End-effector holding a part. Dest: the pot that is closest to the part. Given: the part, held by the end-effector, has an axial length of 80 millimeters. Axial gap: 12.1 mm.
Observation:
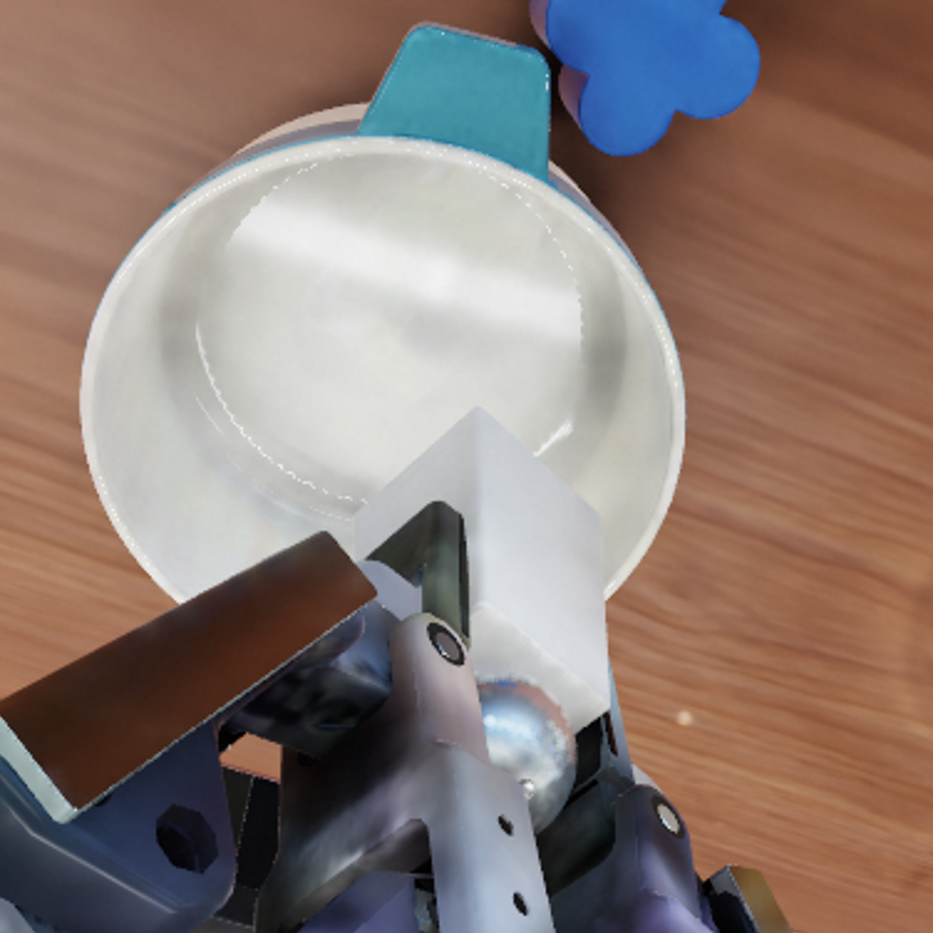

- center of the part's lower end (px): [476, 514]
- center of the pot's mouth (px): [383, 446]
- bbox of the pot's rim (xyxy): [93, 153, 672, 672]
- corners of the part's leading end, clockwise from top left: [350, 514], [478, 400], [602, 514], [474, 616]
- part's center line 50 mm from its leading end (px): [482, 677]
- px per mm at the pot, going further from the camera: 4.3
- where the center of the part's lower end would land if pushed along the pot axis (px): [475, 484]
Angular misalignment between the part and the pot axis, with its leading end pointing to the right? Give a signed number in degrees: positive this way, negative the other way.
0
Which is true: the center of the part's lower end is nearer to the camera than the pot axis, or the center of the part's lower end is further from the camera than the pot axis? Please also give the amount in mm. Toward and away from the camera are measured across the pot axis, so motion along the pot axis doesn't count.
further, 8.1 mm
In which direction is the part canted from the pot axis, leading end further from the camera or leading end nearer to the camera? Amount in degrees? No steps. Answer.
0°
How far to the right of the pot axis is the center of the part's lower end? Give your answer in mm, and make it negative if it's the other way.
+19.3
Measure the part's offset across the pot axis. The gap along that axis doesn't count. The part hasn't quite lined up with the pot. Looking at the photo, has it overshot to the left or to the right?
It has overshot to the right.
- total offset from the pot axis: 21.0 mm
